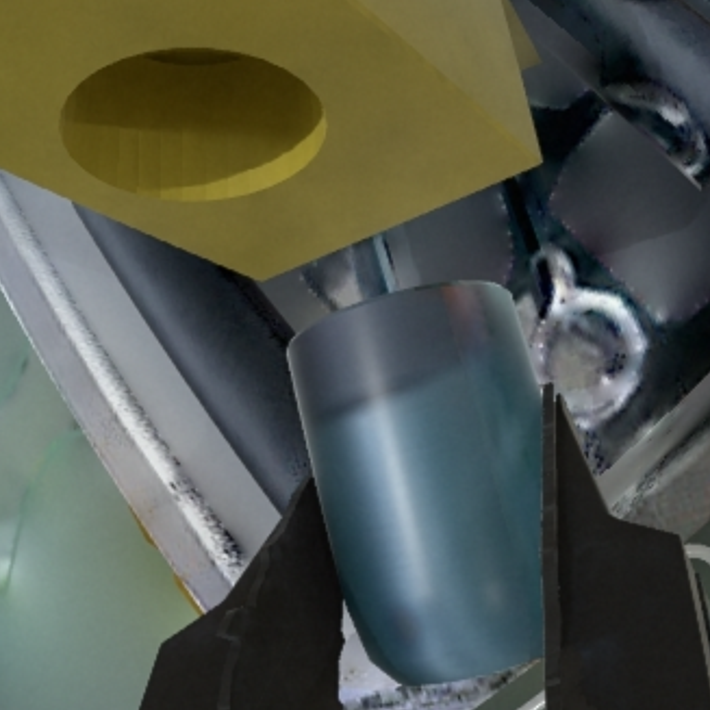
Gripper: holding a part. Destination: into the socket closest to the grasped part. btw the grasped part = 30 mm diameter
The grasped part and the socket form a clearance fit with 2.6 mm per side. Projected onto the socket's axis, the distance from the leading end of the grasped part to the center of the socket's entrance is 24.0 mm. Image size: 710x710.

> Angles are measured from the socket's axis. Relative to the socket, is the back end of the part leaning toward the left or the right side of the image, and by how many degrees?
Toward the right side, 7.4 degrees
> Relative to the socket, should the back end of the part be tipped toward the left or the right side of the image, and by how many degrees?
Toward the left side, 7.4 degrees
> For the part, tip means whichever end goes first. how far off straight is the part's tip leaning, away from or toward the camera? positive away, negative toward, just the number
-4.7°
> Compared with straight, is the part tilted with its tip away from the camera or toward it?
It's tilted with its tip toward the camera.
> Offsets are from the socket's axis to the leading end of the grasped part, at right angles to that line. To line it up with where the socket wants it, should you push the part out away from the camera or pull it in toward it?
Pull in
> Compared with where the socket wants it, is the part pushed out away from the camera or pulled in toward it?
Pushed out
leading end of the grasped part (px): (399, 323)
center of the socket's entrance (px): (192, 134)
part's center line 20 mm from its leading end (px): (438, 472)
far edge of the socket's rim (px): (208, 200)
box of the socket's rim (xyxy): [58, 47, 326, 200]
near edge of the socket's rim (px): (173, 48)
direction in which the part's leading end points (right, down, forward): [-0.24, -0.88, 0.41]
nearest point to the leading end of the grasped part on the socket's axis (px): (194, 305)
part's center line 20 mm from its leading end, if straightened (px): (419, 474)
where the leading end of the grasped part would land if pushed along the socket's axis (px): (377, 166)
